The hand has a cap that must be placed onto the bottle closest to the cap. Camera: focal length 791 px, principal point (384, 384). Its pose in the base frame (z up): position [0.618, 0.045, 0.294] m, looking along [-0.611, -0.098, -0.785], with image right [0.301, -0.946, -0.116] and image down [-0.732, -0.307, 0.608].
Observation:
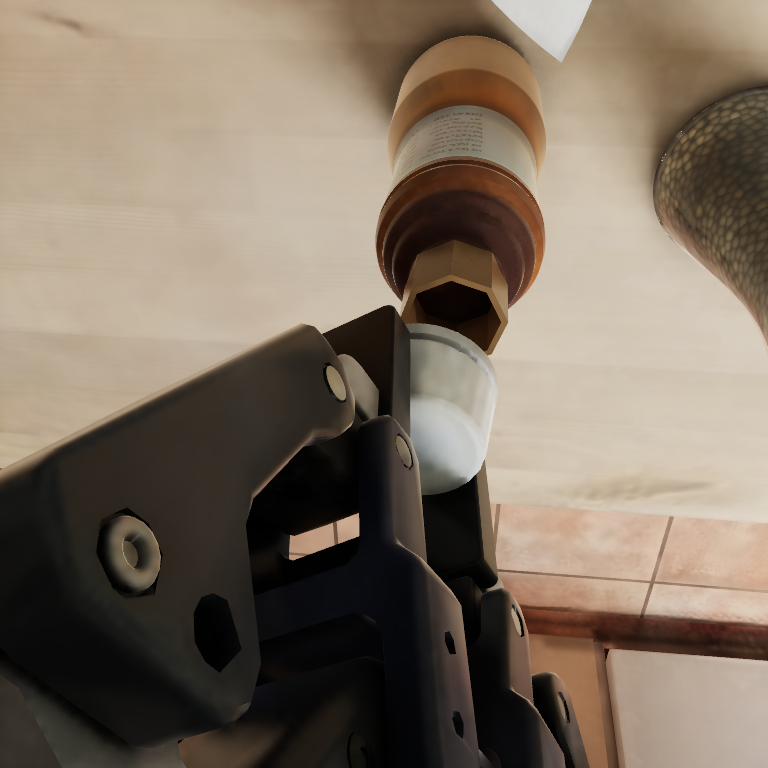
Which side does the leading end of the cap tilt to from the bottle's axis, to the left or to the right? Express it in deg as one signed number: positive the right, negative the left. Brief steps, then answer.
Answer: Leading end at (424, 381)
10 mm back along its center line: (417, 414)
If it were straight, that would be at (420, 412)
The difference has a component of 2.8 px to the left
At about 5.13 px/mm, that's 2.8 / 5.13 = 0.5 mm
Its rear end leans asin(0.5 / 10) = 3° that way, so its leading end points to the right
Answer: +3

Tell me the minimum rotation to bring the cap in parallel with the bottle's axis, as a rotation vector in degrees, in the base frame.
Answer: [2, 4, 0]

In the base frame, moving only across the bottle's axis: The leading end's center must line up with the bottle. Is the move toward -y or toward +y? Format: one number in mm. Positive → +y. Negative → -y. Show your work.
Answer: Move to the right ≈ 4.7 mm, along [0.26, -0.97, 0.00]
Move further from the camera ≈ -0.4 mm, along [-0.97, -0.26, 0.00]
y: 4.7 × -0.97 + -0.4 × -0.26 = -4.5 mm
Answer: -4.5

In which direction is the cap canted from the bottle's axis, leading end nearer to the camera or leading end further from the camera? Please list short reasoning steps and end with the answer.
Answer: If it were straight, the cap would be seen about 38° from end-on
It's seen about 41° from end-on
Its rear end leans 41 - 38 = 3° further from the camera, so its leading end points nearer to the camera
Answer: nearer

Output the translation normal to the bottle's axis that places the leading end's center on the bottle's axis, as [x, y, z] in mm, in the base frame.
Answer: [1.6, -4.5, 0.0]

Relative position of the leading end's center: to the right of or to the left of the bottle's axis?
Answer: left

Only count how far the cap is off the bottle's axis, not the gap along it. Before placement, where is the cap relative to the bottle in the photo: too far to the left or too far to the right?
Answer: It's too far to the left.

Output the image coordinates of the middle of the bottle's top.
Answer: (452, 322)

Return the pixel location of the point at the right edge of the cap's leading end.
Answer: (497, 392)

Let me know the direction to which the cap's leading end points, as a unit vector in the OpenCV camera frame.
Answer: [0.17, -0.65, 0.74]

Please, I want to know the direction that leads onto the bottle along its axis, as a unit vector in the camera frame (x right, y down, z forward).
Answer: [0.12, -0.61, 0.79]

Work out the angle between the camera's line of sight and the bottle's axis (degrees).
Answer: 33°

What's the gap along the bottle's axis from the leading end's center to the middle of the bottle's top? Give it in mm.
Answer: 22.4 mm

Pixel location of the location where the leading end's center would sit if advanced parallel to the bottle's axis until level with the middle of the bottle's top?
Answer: (431, 321)
